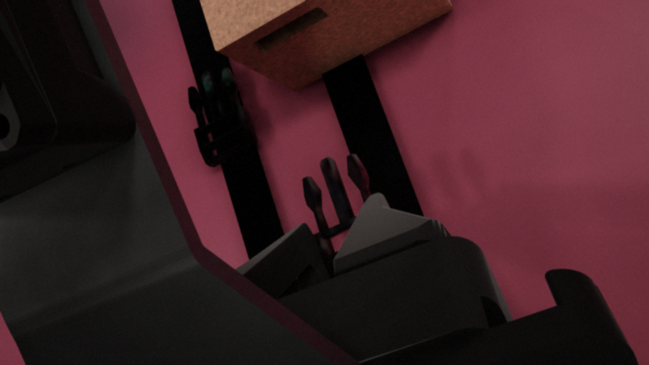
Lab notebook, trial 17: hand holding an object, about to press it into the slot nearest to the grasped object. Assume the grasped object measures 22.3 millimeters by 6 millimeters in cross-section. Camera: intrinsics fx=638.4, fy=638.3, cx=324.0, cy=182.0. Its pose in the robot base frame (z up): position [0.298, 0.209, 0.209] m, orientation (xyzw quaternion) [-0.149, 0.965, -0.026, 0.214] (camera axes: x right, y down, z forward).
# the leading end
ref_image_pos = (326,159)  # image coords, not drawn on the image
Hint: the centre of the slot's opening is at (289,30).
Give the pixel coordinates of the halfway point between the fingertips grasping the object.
(347,226)
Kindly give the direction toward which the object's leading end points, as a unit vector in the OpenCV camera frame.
[-0.32, -0.91, 0.26]
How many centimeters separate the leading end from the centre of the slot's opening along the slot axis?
3.97 cm
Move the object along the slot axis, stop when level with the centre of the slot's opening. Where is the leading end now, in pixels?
(287,46)
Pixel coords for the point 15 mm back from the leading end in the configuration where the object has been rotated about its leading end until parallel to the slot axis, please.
(341,204)
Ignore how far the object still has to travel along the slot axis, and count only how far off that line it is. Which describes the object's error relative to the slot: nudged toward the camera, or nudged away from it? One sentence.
It's nudged away from the camera.
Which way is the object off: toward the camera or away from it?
Away from the camera, 9.8 mm.
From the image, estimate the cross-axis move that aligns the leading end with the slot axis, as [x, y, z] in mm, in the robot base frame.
[-4.2, -3.4, 8.5]
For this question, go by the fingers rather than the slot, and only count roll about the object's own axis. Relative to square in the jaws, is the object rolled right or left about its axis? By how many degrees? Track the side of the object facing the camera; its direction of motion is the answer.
11° left
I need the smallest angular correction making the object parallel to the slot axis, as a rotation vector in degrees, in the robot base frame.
[0, 0, -1]
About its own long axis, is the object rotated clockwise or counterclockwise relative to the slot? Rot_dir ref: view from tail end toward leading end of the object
counterclockwise
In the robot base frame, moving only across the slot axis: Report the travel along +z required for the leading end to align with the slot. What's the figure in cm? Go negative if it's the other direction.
0.85
